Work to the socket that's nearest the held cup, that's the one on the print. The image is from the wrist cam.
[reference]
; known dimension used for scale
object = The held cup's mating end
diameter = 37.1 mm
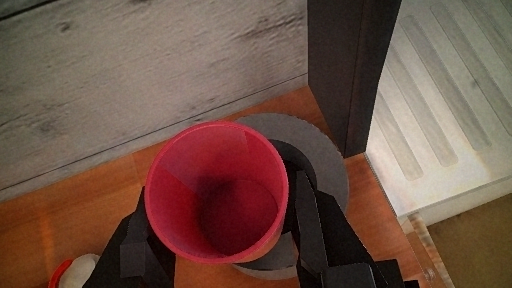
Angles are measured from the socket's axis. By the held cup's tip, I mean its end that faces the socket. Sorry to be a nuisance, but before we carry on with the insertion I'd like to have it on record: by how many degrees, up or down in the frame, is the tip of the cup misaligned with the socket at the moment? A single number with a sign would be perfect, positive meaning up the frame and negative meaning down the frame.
+3.2°

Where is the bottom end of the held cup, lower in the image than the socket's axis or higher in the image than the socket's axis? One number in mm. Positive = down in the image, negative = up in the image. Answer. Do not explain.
13.8

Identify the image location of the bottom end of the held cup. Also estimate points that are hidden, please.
x=240, y=218

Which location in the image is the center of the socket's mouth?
x=266, y=186

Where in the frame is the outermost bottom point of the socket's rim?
x=266, y=237

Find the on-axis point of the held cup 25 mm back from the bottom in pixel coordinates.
x=231, y=207

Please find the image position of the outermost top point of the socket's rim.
x=265, y=139

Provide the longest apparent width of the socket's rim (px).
101

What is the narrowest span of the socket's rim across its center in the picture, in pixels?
97

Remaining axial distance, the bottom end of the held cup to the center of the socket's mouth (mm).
4.6 mm

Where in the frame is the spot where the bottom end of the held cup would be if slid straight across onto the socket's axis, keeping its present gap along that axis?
x=265, y=183

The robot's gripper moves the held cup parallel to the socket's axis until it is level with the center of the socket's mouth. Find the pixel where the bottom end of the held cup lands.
x=242, y=220

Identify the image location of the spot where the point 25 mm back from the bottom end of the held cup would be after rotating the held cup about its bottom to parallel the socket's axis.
x=230, y=203
